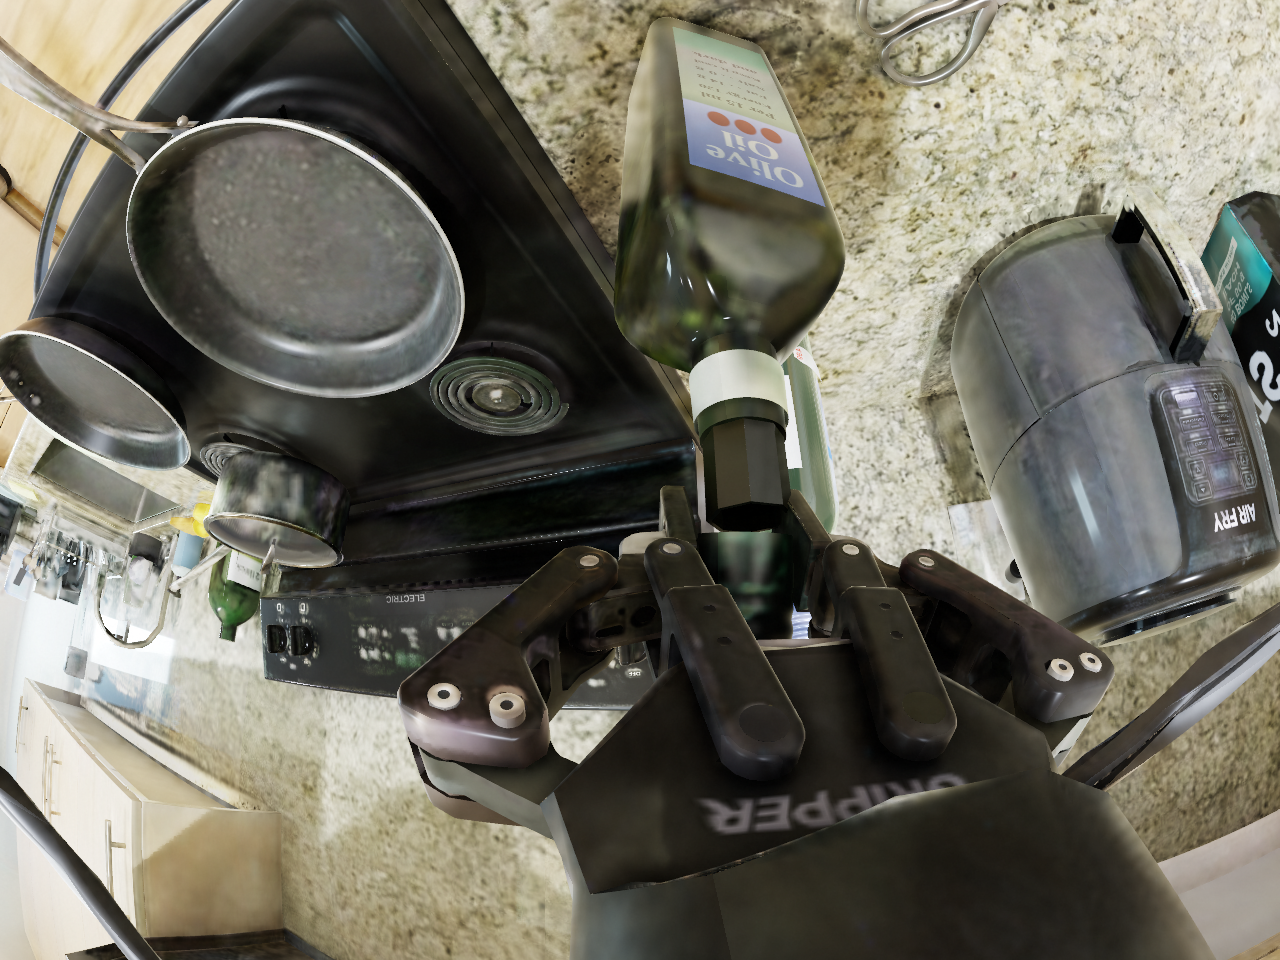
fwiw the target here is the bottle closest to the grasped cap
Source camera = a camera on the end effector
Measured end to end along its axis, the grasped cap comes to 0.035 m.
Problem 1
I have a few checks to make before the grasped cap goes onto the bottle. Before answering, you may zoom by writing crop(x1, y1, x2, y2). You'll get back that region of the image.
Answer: crop(620, 470, 810, 660)
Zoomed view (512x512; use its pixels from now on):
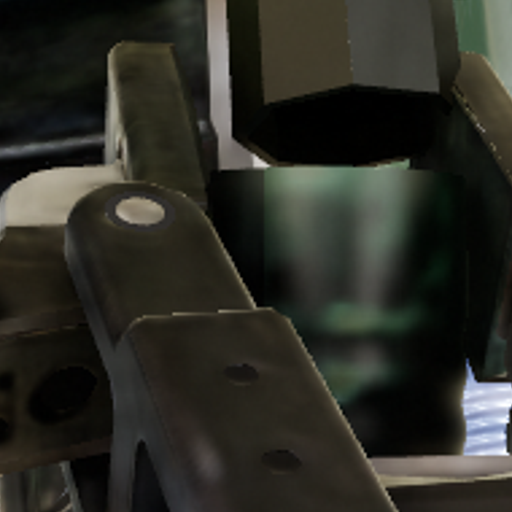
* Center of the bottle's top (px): (349, 131)
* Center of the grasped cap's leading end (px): (320, 181)
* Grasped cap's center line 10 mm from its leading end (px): (319, 277)
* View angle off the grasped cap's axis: 84.4°
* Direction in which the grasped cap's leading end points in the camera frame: [0.03, -0.98, 0.20]
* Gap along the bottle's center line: 6.8 mm
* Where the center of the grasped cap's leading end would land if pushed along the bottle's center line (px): (316, 120)
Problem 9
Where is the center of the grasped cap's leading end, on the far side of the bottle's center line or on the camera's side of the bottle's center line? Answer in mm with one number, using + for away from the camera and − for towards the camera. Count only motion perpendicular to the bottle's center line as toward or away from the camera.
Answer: -3.8
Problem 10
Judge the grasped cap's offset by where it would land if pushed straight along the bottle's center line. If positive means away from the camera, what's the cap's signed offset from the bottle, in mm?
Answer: -3.8 mm
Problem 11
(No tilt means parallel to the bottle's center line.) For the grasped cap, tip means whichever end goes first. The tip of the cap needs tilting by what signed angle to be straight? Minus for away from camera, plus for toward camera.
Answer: -14.2°
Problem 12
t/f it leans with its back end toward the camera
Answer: false
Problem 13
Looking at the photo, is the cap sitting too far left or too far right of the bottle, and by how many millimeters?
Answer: Too far left, 3.5 mm
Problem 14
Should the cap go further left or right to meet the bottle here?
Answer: right
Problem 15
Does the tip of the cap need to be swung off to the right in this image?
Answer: No.
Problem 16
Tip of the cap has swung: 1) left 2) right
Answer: 2
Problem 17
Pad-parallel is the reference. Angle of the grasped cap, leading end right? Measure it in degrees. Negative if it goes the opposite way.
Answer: -0.1
